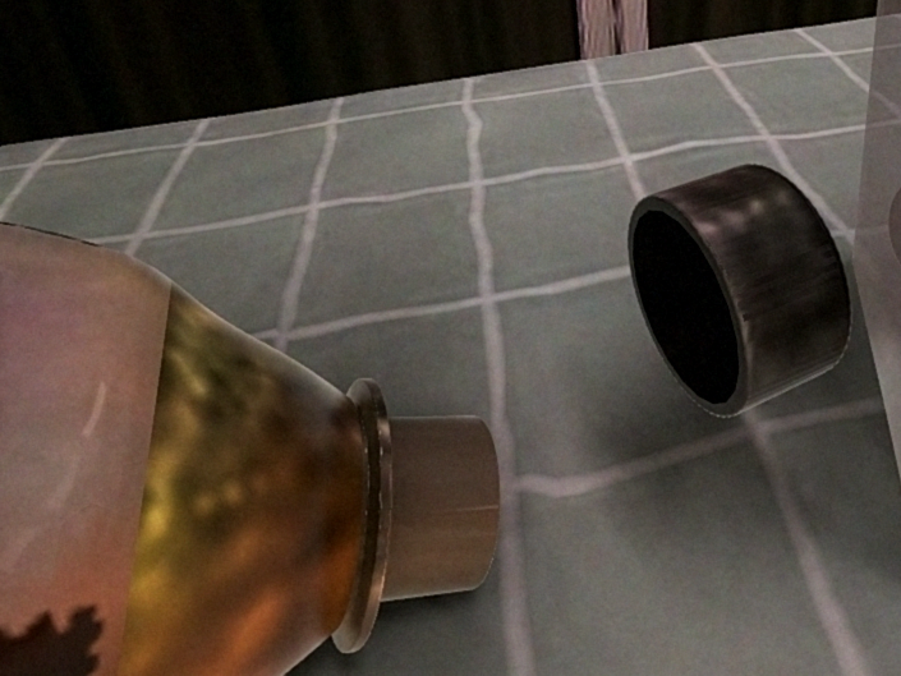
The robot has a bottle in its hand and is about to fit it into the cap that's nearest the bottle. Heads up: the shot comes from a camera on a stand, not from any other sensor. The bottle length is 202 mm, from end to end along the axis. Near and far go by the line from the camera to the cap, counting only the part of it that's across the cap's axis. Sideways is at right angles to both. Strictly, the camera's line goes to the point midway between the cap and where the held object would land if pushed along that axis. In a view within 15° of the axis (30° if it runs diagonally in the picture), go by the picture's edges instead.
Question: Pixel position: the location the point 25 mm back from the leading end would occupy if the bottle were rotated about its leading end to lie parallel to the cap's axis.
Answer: (278, 589)
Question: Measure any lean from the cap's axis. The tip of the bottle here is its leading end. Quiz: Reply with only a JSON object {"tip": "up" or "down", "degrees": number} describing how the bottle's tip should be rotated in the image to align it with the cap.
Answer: {"tip": "up", "degrees": 20}
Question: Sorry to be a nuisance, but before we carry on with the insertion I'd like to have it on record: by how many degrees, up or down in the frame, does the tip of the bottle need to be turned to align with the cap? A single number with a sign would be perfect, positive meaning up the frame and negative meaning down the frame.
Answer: +20°
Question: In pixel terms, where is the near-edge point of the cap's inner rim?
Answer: (720, 282)
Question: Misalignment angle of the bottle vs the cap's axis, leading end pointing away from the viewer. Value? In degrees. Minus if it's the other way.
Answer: +14
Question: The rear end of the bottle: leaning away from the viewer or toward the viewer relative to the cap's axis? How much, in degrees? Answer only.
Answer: 14° toward
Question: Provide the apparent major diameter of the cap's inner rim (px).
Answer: 204
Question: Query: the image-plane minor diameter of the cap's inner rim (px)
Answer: 80
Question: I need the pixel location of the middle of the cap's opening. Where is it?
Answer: (681, 306)
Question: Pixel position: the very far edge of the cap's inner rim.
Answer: (650, 325)
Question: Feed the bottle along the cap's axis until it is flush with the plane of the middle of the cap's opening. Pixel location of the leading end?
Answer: (675, 405)
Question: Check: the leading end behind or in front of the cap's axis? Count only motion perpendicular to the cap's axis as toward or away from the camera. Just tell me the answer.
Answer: Behind
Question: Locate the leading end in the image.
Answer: (472, 499)
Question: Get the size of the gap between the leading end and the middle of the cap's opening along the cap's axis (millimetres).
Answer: 32.2
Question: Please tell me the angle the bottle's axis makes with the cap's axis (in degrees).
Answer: 24
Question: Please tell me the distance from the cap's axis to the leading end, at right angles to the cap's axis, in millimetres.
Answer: 21.3
